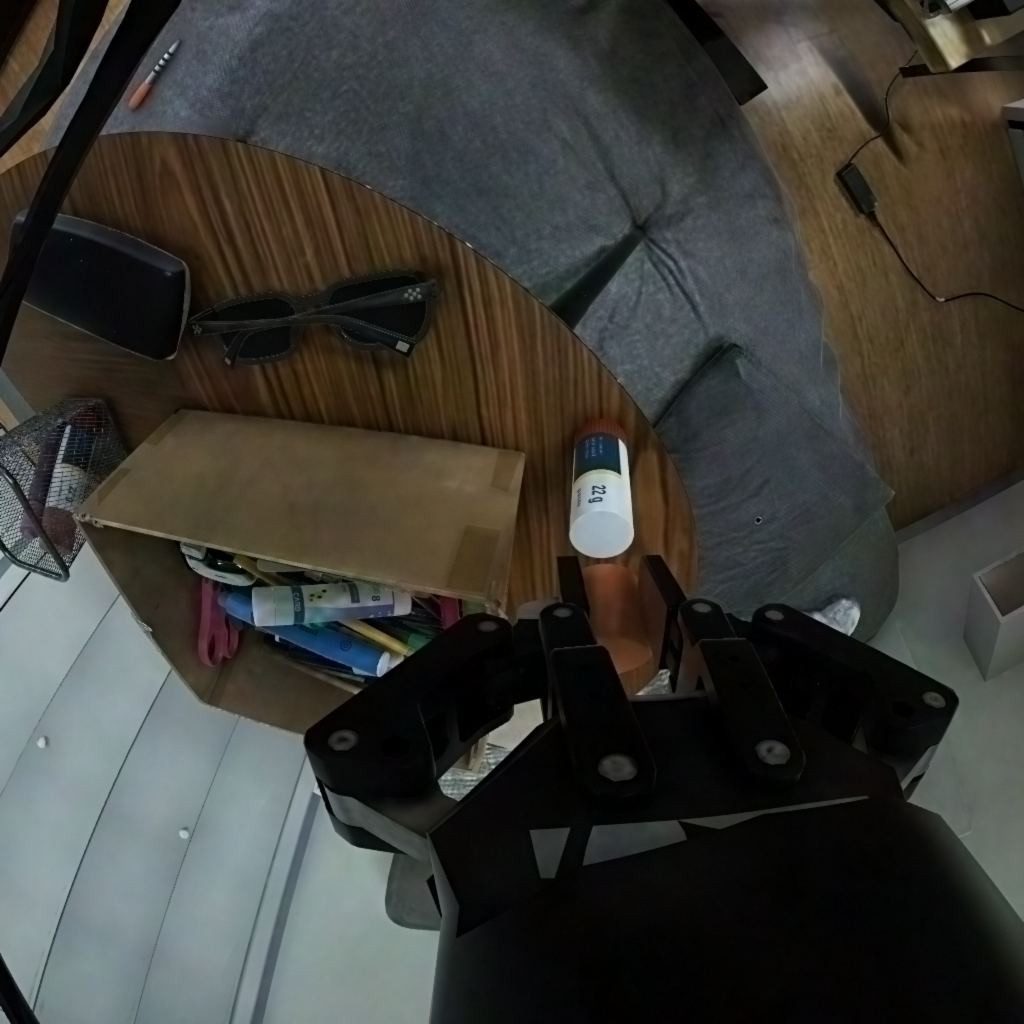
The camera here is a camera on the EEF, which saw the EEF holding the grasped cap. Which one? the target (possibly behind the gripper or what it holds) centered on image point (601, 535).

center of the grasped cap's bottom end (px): x=601, y=588
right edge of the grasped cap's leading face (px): x=638, y=585
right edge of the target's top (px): x=634, y=535
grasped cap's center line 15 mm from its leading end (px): x=605, y=622
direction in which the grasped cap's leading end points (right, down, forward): [0.01, -0.68, 0.73]
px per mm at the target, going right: 2.4
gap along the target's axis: 33 mm
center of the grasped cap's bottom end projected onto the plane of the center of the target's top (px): x=601, y=527
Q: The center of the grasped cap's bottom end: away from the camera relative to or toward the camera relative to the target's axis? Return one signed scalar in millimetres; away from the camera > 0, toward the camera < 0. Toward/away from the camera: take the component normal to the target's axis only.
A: -4
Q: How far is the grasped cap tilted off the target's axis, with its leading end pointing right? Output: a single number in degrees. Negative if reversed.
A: -6.3
